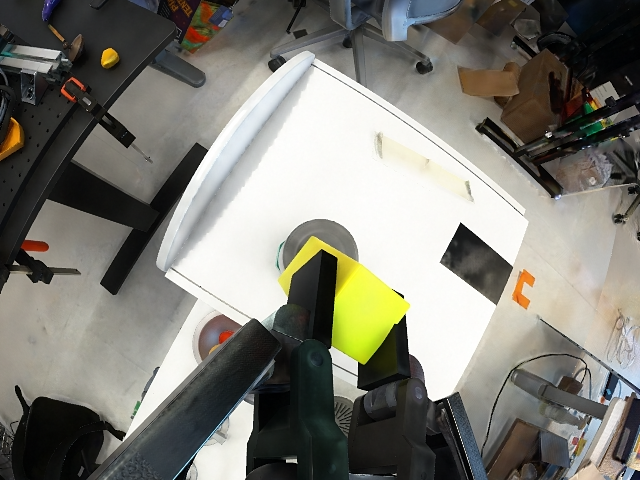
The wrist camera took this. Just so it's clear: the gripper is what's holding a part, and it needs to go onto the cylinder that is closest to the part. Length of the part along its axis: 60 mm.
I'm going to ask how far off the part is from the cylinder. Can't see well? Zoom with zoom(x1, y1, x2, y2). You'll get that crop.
zoom(210, 190, 410, 390)
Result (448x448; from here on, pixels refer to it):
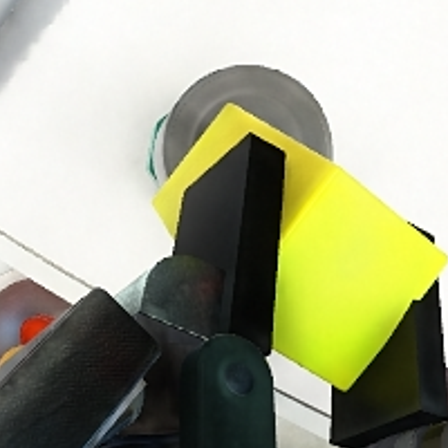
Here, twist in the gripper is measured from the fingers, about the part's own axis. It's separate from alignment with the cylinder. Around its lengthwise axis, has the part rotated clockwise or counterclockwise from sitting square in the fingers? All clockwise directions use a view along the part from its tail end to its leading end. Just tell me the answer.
Clockwise
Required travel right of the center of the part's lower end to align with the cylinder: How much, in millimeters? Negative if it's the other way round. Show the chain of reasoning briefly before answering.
Leading end at (235, 186), cylinder at (247, 153)
Gap along the axis ≈ 8.8 mm
Pushed straight on, it lands at (230, 186)
Its miss has a component of 17.0 px left
Scale that way ≈ 4.02 px/mm
Offset = 17.0 / 4.02 = 4.2 mm
So: 4.2
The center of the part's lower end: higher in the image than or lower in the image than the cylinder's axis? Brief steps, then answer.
Leading end at (235, 186), cylinder at (247, 153)
Gap along the axis ≈ 8.8 mm
Pushed straight on, it lands at (230, 186)
Its miss has a component of 32.8 px down in the image
Scale that way ≈ 4.07 px/mm
Offset = 32.8 / 4.07 = 8.1 mm
So: Lower
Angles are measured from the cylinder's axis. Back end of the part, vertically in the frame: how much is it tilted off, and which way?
15°, down
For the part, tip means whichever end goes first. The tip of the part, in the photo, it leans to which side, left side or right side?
left
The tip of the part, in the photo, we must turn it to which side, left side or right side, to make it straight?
right
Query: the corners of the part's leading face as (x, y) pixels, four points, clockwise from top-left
(228, 100), (316, 171), (242, 267), (148, 202)
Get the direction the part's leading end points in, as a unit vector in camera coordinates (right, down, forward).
[-0.30, -0.18, 0.94]
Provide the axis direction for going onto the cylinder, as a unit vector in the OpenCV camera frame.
[-0.16, 0.08, 0.98]
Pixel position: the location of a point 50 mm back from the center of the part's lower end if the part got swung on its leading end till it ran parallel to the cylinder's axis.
(280, 192)
